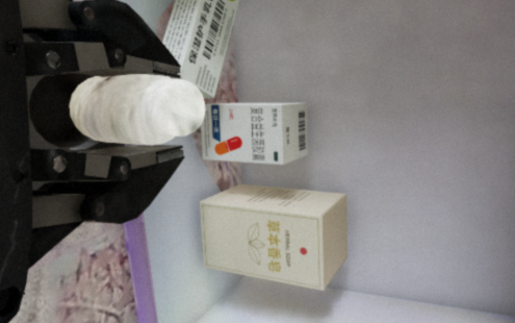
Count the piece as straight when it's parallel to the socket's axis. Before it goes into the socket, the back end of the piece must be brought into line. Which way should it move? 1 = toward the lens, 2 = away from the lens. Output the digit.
2
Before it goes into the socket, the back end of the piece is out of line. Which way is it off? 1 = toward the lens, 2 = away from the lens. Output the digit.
1
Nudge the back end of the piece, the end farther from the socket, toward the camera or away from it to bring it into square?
Away from it
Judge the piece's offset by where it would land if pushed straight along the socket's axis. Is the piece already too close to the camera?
No
